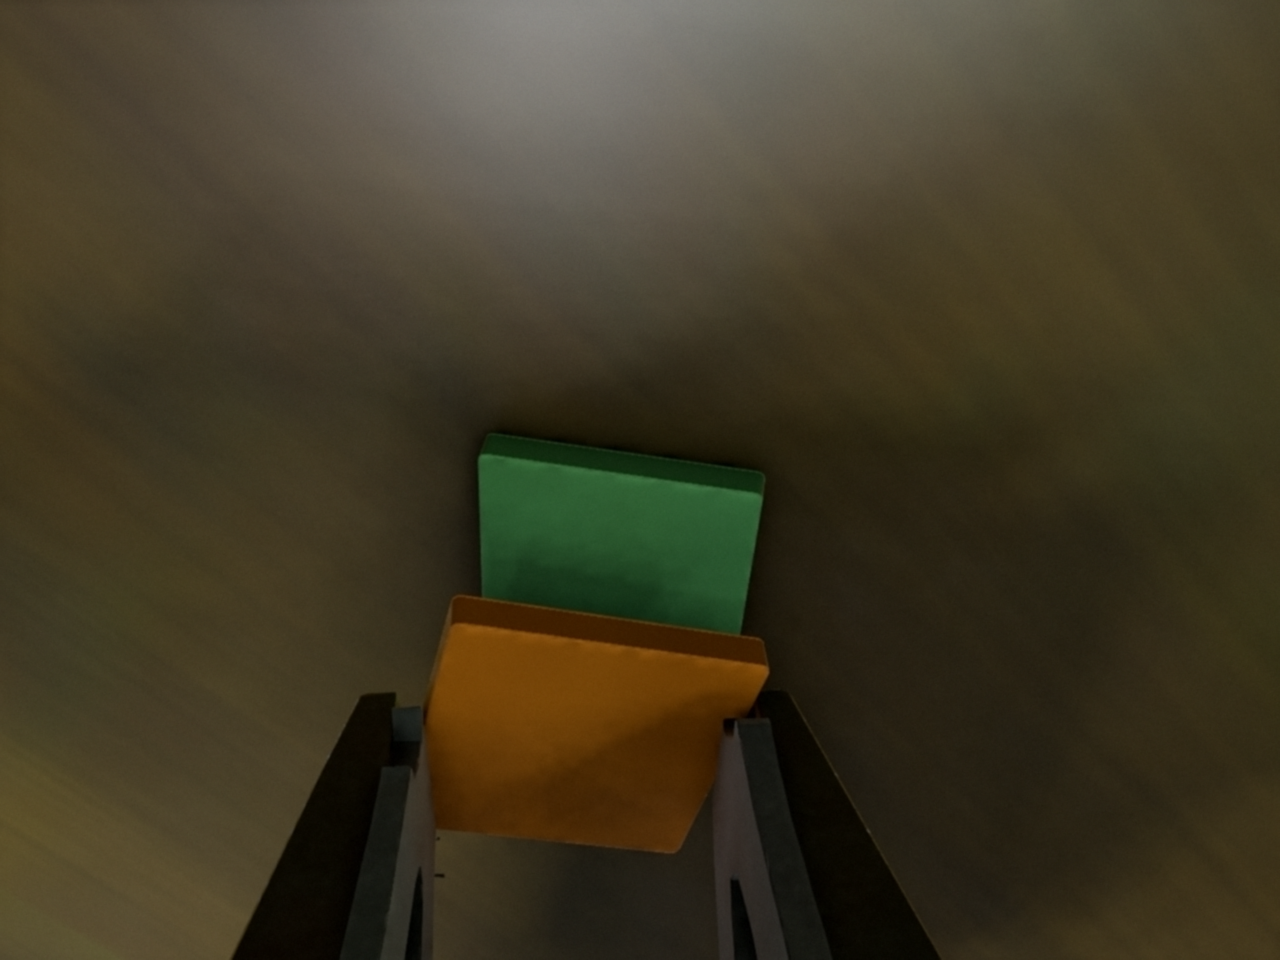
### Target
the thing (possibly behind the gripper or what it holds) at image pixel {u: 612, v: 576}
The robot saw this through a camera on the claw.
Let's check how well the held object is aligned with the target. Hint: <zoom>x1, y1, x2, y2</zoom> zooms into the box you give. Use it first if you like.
<zoom>270, 230, 870, 830</zoom>
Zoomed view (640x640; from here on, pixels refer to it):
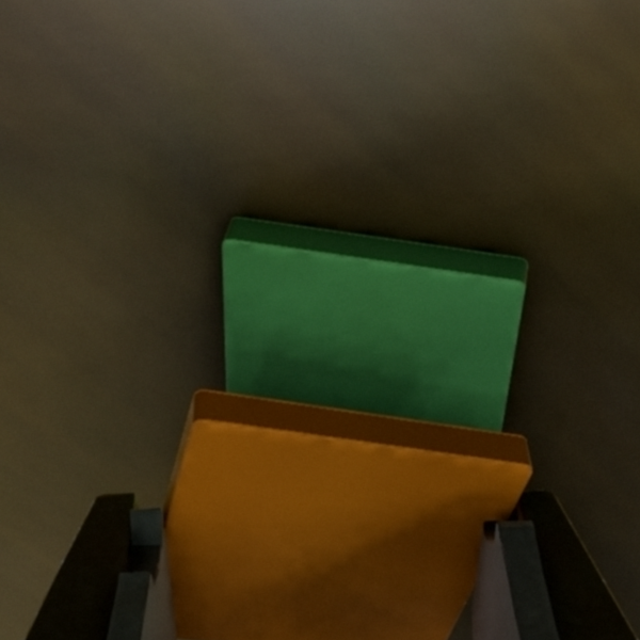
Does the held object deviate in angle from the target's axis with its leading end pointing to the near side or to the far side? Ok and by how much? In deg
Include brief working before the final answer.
If it were straight, the held object would be seen about 53° from end-on
It's seen about 50° from end-on
Its tail end leans 53 - 50 = 3° to the near side, so its leading end points to the far side
Answer: far side, 3°
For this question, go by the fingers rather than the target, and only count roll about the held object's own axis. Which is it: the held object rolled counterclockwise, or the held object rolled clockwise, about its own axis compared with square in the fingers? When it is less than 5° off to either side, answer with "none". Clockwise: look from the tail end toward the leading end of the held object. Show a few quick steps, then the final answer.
Across its leading end, its midline runs from [164, 501] to [476, 540]
Square in the fingers, that would run from [162, 527] to [483, 516]
So it's rolled about 14° clockwise
Answer: clockwise
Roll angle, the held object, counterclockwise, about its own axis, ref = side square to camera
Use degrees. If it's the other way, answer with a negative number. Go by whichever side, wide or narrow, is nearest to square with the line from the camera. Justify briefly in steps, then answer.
Across its leading end, its midline runs from [164, 501] to [476, 540]
Square to the camera, that would run from [162, 531] to [484, 512]
So it's rolled about 16° clockwise
Answer: -16
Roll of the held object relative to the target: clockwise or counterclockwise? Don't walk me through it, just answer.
clockwise
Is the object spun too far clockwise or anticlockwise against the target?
clockwise
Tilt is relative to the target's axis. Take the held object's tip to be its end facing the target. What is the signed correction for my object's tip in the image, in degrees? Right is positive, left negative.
12°
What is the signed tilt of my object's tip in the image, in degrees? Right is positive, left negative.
-12°
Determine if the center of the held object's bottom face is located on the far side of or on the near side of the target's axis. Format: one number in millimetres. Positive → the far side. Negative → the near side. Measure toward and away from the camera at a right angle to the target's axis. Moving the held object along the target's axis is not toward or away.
-0.1
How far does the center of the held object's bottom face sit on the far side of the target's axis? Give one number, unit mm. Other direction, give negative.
-0.1
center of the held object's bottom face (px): [324, 521]
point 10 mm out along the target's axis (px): [344, 457]
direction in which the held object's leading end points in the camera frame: [-0.08, -0.64, 0.76]
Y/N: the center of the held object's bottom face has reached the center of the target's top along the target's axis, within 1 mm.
no
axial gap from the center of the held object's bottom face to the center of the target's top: 16.7 mm
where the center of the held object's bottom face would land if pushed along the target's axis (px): [360, 367]
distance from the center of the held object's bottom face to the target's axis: 0.4 mm
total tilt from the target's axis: 13°
